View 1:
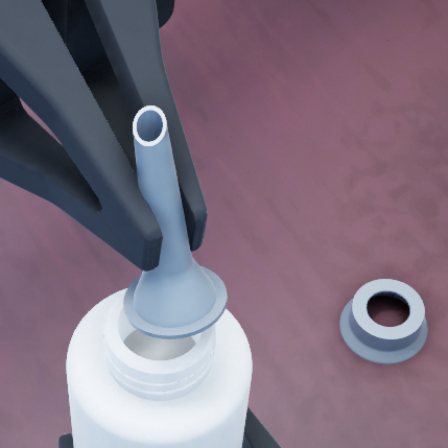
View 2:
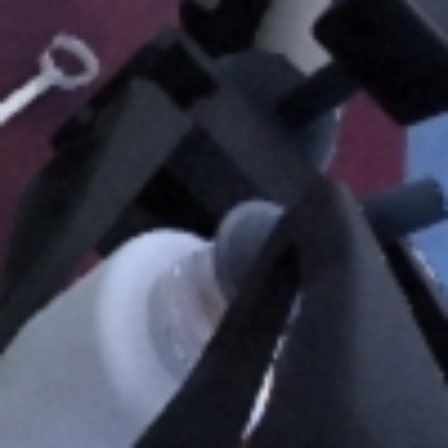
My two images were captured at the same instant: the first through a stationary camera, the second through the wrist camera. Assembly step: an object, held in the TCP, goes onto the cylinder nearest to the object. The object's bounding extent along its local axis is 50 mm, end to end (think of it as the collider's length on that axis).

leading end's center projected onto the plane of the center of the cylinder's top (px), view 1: (174, 326)
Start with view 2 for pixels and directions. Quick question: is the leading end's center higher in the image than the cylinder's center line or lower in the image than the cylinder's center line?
higher
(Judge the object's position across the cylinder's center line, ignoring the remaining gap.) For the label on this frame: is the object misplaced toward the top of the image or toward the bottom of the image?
Top
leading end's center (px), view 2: (262, 262)
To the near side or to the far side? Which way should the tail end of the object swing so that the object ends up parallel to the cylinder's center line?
far side
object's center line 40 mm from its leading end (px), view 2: (409, 208)
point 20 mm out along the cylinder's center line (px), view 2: (306, 256)
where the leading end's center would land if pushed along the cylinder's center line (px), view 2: (230, 283)
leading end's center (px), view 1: (175, 302)
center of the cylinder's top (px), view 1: (159, 324)
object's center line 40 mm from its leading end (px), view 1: (153, 155)
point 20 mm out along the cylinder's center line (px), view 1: (159, 273)
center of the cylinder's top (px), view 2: (238, 300)
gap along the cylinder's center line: 9.9 mm
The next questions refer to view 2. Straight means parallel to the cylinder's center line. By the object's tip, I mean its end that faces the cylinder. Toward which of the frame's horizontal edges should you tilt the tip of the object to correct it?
Toward the bottom edge
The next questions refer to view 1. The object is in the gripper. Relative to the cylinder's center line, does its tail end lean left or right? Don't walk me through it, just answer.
left
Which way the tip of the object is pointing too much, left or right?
It points too much to the right.
